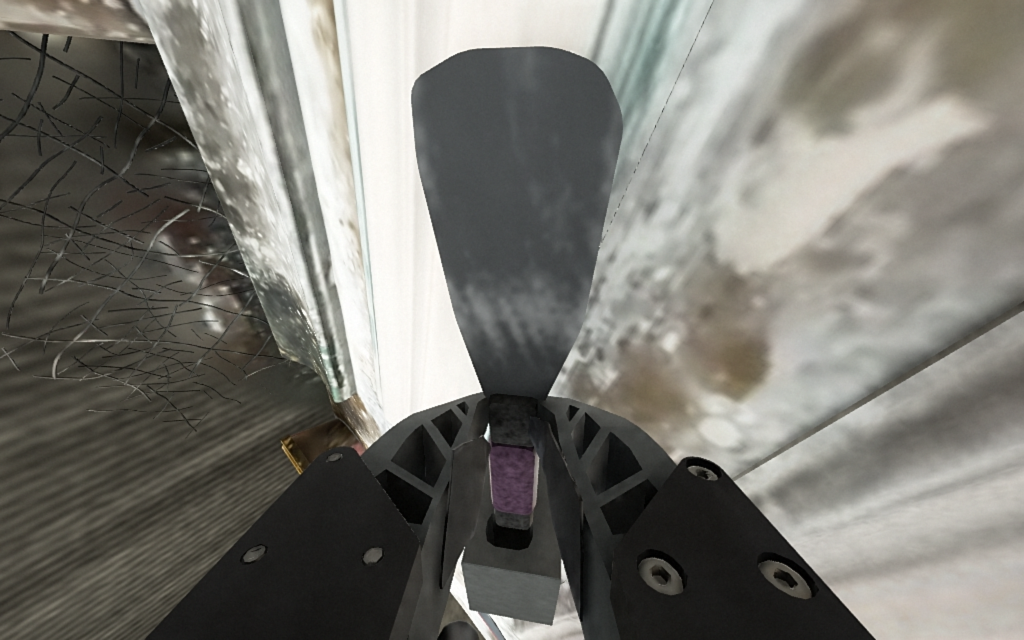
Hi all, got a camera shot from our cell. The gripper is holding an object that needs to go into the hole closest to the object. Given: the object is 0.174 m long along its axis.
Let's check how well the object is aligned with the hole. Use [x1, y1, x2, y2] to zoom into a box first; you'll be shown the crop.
[420, 420, 610, 610]
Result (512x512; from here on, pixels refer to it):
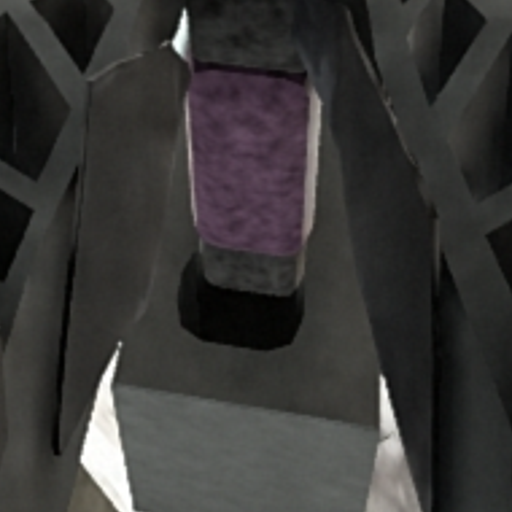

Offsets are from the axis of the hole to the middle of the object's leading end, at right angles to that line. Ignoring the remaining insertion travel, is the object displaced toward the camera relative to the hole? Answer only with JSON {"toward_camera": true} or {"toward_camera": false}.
{"toward_camera": false}

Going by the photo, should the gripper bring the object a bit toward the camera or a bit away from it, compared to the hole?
A bit toward the camera, 4 mm.
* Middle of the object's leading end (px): (253, 265)
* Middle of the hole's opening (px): (241, 294)
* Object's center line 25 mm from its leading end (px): (253, 185)
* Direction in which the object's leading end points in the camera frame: [0.00, 0.85, 0.53]
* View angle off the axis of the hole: 25°
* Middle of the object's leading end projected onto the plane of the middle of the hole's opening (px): (253, 268)
